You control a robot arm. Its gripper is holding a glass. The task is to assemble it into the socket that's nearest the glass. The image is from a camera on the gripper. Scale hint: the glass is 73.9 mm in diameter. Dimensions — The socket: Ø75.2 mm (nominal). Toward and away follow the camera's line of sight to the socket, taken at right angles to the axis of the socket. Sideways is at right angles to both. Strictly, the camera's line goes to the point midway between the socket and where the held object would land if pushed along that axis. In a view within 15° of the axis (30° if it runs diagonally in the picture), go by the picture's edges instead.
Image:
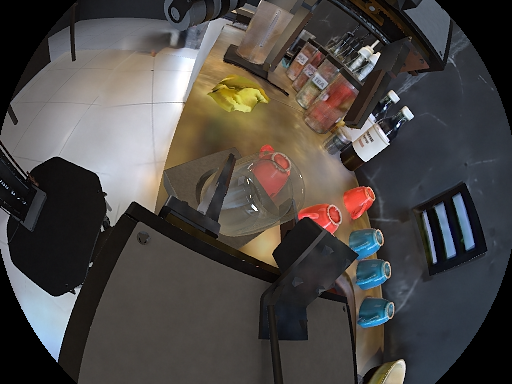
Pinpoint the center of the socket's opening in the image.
[227, 194]
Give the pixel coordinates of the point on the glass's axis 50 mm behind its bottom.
[258, 192]
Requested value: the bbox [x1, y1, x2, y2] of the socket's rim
[195, 167, 256, 225]
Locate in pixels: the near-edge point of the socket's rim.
[208, 218]
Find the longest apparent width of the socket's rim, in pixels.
64 px
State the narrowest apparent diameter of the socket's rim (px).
54 px
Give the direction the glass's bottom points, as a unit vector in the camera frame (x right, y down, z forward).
[-0.54, 0.21, 0.82]
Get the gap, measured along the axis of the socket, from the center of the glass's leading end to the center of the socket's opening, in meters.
0.0126 m
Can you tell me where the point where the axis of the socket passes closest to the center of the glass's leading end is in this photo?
[230, 189]
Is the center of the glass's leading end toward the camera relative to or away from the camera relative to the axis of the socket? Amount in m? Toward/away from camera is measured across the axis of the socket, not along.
toward, 0.0106 m
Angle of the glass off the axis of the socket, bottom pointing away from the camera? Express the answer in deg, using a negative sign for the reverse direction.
7.6
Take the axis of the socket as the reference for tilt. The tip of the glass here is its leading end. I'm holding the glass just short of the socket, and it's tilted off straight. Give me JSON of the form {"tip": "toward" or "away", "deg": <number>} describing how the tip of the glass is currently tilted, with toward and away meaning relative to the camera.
{"tip": "away", "deg": 7.6}
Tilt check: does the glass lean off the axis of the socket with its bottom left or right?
left
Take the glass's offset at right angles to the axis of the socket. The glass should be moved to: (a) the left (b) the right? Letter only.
a
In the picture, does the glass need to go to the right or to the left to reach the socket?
It needs to go to the left.
